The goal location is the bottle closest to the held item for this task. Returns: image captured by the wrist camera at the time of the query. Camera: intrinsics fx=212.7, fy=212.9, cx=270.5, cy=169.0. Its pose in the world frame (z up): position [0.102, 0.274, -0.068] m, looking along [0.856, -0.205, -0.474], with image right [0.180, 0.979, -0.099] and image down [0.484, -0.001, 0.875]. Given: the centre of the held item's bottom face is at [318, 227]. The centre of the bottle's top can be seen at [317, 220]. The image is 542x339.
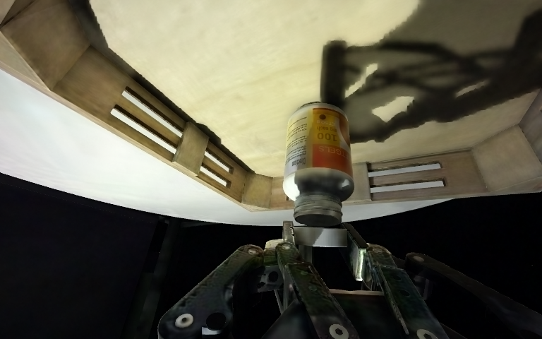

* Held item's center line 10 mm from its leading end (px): [318, 242]
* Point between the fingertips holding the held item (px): [315, 234]
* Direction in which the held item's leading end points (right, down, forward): [0.04, -0.96, 0.27]
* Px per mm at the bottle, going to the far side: 0.4
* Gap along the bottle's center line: 6 mm
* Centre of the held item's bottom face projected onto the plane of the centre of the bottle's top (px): [317, 219]
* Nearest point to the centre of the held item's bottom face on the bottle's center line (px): [317, 228]
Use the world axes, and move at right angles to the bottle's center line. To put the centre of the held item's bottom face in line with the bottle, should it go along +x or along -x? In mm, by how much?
Hard to tell from this view: somewhere between 4 mm -x and 7 mm +x. A closer look or another angle would help.
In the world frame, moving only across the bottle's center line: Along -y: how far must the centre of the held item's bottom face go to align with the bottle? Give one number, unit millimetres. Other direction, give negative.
0
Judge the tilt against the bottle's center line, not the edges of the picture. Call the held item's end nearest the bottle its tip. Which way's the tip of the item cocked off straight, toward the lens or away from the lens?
Toward
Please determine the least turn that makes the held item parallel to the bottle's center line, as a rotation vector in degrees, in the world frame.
[1, -13, 0]
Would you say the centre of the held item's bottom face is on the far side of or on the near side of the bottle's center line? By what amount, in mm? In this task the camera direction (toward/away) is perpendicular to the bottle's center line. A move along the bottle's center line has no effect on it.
Unclear from this view: somewhere between 9 mm to the near side and 3 mm to the far side. I'd look again from closer, or from another side.
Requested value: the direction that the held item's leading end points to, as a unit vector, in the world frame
[-0.23, -0.01, -0.97]
